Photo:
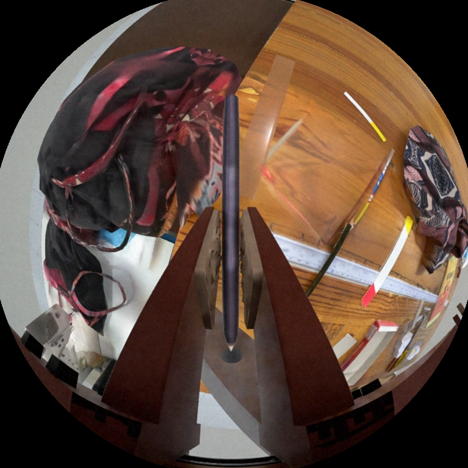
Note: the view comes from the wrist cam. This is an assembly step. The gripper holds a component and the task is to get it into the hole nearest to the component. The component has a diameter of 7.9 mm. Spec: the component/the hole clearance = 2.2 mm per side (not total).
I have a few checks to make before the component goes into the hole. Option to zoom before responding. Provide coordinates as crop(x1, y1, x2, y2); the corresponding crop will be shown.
crop(180, 290, 280, 390)
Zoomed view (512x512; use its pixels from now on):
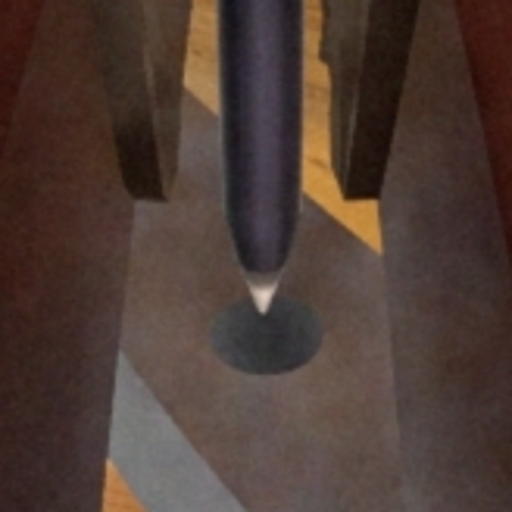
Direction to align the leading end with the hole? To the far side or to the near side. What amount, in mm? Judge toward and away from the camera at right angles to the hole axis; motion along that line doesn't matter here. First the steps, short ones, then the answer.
Leading end at (262, 310), hole at (266, 333)
Gap along the axis ≈ 0.9 mm
Pushed straight in, it lands at (262, 315)
Its miss has a component of 18.0 px to the far side
Scale that way ≈ 6.38 px/mm
Offset = 18.0 / 6.38 = 2.8 mm
So: 2.8 mm to the near side
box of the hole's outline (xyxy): [208, 294, 324, 375]
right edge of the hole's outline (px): (324, 331)
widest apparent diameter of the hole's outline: 116 px
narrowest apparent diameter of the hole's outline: 81 px
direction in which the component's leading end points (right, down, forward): [0.00, 0.99, 0.13]
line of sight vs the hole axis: 40°
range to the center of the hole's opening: 10.1 cm
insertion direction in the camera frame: [0.01, 0.99, 0.15]
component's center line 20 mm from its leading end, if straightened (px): (258, 180)
